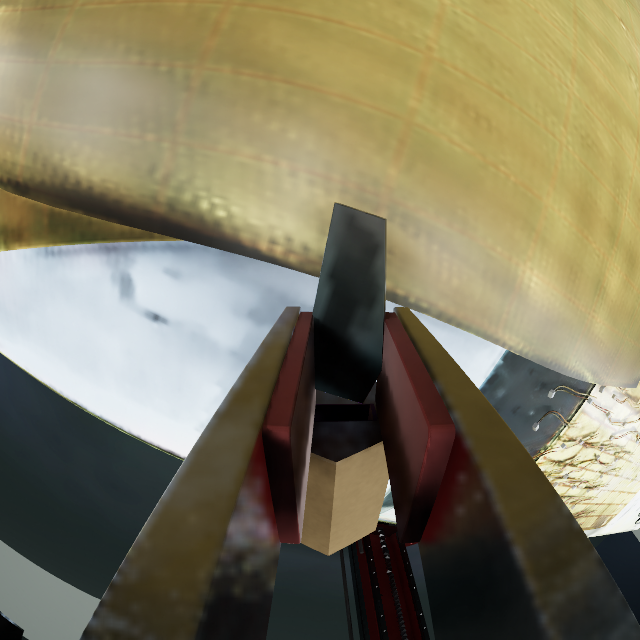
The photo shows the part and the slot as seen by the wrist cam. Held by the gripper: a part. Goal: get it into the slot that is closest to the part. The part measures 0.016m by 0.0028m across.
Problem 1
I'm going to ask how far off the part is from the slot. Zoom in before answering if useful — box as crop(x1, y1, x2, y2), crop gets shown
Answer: crop(120, 90, 470, 440)
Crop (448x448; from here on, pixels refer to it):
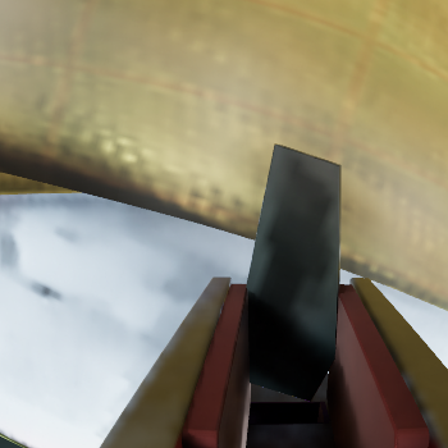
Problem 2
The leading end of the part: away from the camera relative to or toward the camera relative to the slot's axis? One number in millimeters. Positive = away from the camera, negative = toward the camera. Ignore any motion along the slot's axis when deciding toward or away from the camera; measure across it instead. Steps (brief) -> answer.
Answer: Leading end at [288, 394], slot at [271, 412]
Gap along the axis ≈ 4.5 mm
Pushed straight in, it lands at [286, 413]
Its miss has a component of 0.2 px toward the camera
Scale that way ≈ 3.16 px/mm
Offset = 0.2 / 3.16 = 0.1 mm
Final answer: -0.1
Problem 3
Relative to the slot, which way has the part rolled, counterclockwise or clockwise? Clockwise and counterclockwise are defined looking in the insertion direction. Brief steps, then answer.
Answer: Across its leading end, its midline runs from [262, 390] to [314, 398]
Matched to the slot, that would run from [261, 394] to [314, 394]
So it's rolled about 17° clockwise
Final answer: Clockwise
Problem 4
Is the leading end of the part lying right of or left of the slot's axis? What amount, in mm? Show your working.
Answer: Leading end at [288, 394], slot at [271, 412]
Gap along the axis ≈ 4.5 mm
Pushed straight in, it lands at [286, 413]
Its miss has a component of 15.2 px right
Scale that way ≈ 5.26 px/mm
Offset = 15.2 / 5.26 = 2.9 mm
Final answer: 2.9 mm right
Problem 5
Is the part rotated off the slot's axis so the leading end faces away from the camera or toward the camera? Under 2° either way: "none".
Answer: none
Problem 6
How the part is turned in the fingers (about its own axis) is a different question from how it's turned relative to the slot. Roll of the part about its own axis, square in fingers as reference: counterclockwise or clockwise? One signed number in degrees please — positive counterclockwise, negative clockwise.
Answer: -14
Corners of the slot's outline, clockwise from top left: [220, 402], [319, 402], [325, 422], [218, 422]
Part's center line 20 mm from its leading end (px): [294, 292]
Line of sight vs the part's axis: 55°
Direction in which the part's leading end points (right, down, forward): [-0.02, 0.94, 0.35]
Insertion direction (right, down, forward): [-0.02, 0.93, 0.36]
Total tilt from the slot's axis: 0°
